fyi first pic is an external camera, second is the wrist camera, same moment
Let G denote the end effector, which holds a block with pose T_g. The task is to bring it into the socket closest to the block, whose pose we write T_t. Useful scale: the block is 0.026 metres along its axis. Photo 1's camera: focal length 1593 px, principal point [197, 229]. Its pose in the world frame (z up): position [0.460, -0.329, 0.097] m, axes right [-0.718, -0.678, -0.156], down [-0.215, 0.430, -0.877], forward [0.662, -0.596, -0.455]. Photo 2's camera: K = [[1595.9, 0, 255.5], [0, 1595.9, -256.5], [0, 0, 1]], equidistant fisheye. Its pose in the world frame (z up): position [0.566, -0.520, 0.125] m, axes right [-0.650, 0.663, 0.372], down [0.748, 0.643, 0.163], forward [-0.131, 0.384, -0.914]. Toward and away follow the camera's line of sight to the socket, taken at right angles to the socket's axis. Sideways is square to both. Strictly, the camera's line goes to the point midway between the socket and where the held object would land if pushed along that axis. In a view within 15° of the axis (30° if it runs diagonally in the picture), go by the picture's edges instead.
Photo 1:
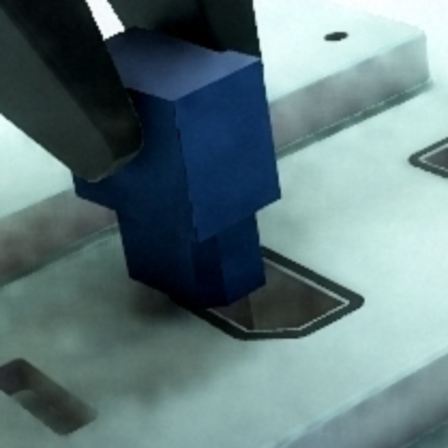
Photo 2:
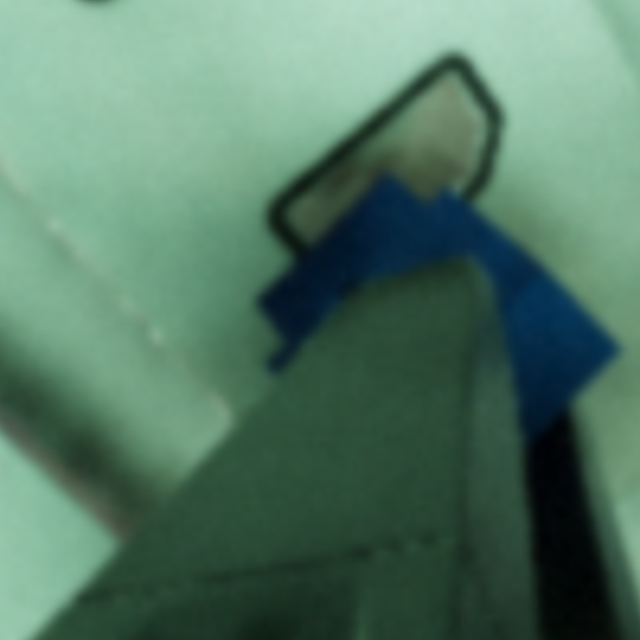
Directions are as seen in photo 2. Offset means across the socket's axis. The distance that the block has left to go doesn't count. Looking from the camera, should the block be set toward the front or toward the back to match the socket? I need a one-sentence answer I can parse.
It should be set toward the front.

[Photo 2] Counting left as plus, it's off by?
8.3 mm

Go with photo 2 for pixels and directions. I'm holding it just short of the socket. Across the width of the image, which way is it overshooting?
To the left.
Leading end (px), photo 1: [191, 278]
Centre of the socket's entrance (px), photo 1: [255, 292]
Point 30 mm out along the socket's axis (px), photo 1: [213, 36]
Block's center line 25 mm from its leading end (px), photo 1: [153, 71]
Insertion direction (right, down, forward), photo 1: [0.16, 0.88, 0.45]
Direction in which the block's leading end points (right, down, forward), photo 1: [0.15, 0.88, 0.45]
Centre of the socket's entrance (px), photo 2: [398, 181]
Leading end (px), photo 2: [346, 260]
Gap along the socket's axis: 0.2 mm
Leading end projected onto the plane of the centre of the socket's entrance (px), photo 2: [345, 259]
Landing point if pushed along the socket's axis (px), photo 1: [191, 279]

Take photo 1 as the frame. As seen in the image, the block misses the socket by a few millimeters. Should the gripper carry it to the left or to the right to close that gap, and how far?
To the right, 6.7 mm

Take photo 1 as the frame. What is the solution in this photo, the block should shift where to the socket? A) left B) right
B

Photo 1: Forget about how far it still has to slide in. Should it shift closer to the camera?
Yes

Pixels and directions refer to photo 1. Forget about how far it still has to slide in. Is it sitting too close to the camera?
No
